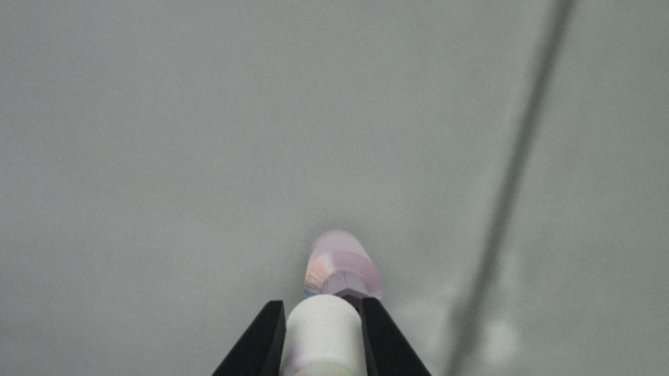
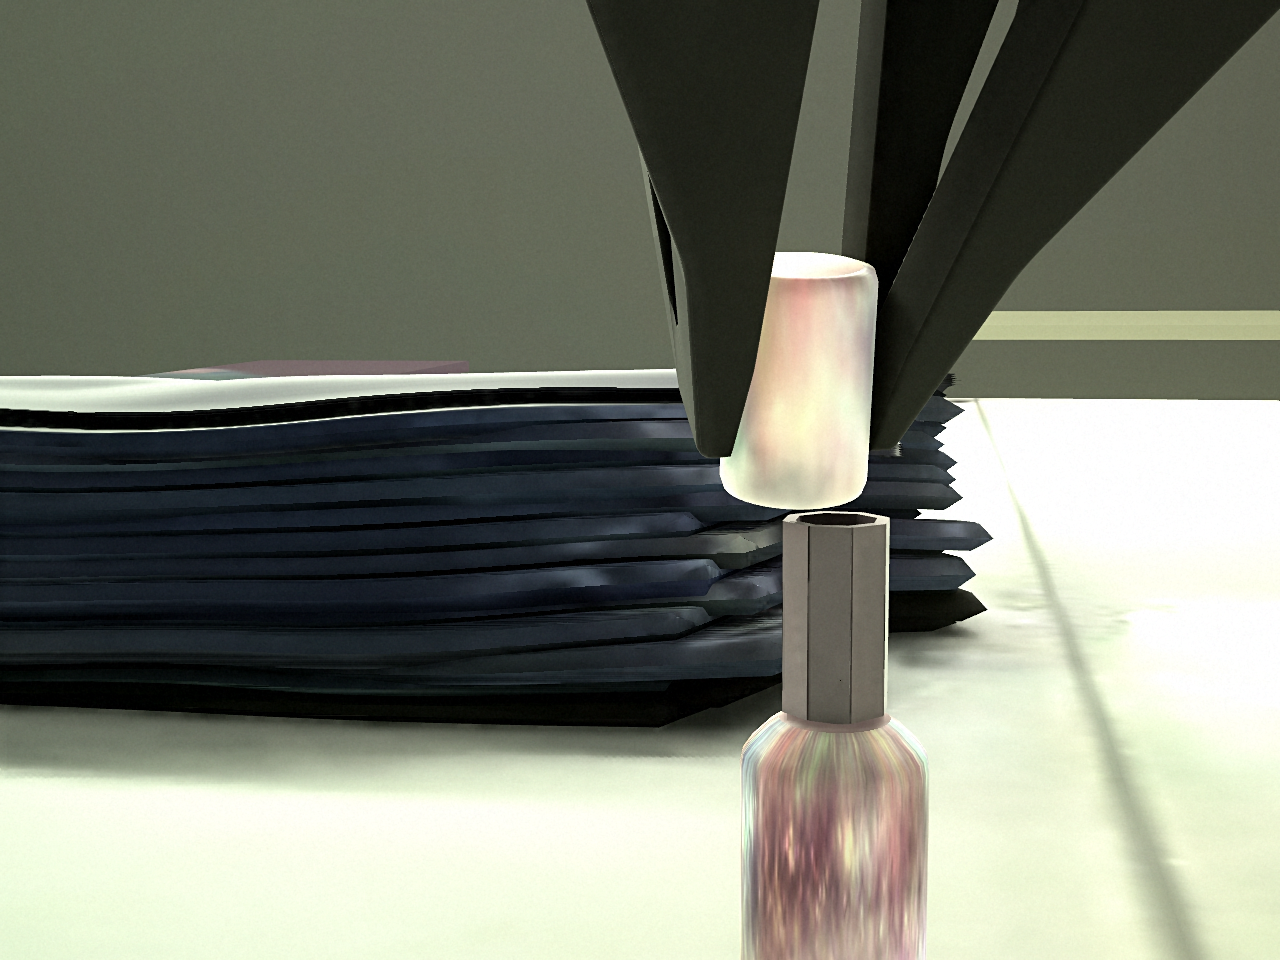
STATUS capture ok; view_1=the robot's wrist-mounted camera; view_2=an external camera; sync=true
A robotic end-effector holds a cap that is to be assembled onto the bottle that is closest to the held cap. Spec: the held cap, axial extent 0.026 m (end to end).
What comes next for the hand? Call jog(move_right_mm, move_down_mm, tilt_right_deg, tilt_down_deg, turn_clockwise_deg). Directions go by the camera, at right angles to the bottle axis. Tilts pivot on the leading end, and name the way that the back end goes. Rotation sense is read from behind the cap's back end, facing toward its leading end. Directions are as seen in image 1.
jog(5.6, -1.6, 1, -12, 0)
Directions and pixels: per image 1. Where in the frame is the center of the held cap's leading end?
(324,327)
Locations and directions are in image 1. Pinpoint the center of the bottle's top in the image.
(348,315)
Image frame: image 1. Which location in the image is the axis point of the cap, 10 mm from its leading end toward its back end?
(324,350)
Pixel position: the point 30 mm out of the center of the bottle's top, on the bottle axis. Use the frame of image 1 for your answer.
(357,358)
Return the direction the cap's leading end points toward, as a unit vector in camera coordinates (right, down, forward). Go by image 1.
[-0.01, -0.22, 0.98]
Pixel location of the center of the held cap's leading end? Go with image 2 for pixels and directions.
(792,487)
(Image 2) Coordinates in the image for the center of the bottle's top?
(836,519)
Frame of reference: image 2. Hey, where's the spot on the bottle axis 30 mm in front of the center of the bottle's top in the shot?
(839,259)
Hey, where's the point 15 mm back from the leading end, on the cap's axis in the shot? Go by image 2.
(797,361)
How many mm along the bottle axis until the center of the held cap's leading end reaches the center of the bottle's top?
4 mm
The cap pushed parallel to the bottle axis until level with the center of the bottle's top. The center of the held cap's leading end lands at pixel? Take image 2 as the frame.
(792,522)
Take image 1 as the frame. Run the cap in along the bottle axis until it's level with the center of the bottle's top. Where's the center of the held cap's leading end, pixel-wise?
(324,322)
